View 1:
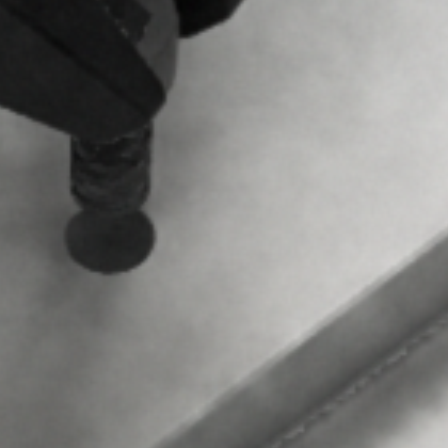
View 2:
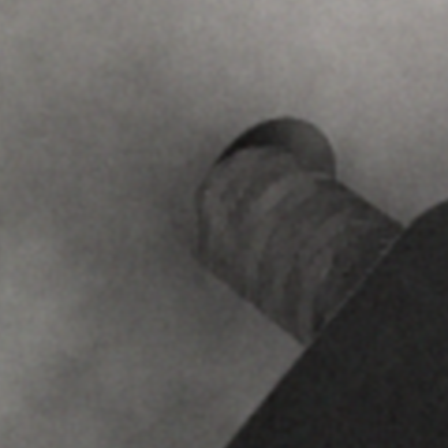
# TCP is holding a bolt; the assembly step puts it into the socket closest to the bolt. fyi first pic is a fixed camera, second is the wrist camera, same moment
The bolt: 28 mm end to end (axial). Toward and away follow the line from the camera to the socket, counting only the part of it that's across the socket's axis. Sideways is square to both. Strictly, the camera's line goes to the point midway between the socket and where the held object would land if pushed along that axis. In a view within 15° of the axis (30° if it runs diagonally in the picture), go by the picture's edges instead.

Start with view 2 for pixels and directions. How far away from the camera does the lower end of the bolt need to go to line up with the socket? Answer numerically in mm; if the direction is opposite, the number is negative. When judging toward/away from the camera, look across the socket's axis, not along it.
3
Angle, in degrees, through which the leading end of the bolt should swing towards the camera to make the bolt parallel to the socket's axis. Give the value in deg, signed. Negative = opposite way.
-1
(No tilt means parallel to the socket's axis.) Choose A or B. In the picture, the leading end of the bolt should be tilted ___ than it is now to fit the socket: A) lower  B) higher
B
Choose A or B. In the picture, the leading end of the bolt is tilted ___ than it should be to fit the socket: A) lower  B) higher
A
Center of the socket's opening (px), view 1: [110, 236]
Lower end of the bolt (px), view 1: [110, 187]
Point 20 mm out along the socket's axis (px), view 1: [105, 115]
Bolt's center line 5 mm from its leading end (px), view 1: [111, 158]
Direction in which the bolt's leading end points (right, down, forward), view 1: [-0.04, 0.56, 0.83]
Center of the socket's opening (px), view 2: [271, 190]
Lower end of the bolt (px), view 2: [247, 207]
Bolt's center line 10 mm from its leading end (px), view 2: [346, 279]
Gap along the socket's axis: 3 mm
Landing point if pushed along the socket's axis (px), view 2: [220, 184]
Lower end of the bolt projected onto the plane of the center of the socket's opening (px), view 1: [111, 207]
